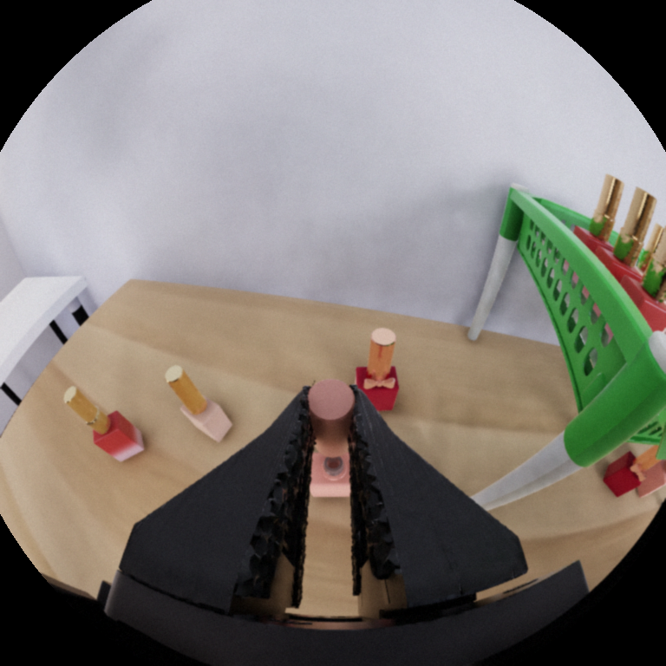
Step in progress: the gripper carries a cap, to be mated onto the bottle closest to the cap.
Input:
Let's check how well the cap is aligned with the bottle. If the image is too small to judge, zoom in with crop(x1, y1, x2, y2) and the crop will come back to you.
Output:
crop(270, 370, 380, 480)
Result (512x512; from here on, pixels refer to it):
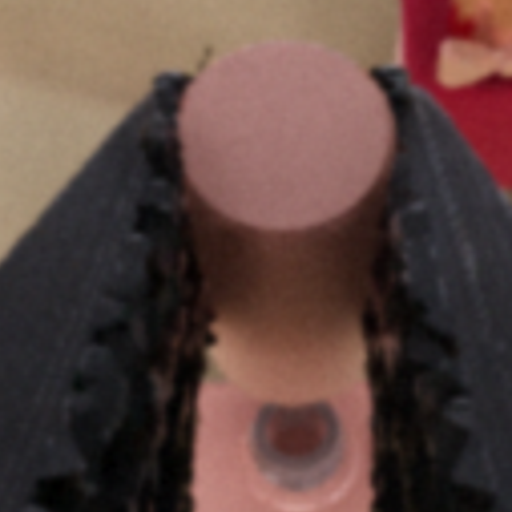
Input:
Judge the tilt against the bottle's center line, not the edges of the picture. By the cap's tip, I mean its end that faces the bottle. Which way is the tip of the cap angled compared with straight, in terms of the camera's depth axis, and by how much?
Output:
Away from the camera, 6°
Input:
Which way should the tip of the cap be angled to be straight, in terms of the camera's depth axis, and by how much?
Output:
Toward the camera, 6°
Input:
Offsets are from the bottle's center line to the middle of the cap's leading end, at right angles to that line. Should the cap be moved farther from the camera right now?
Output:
No
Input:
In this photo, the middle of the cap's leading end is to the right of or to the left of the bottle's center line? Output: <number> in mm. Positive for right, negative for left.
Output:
1
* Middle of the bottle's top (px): (296, 430)
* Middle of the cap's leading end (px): (293, 322)
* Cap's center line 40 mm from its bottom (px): (284, 157)
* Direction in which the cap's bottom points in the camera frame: [0.01, 0.65, 0.76]
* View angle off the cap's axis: 17°
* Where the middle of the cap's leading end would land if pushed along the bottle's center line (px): (299, 405)
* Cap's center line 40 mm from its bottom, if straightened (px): (275, 107)
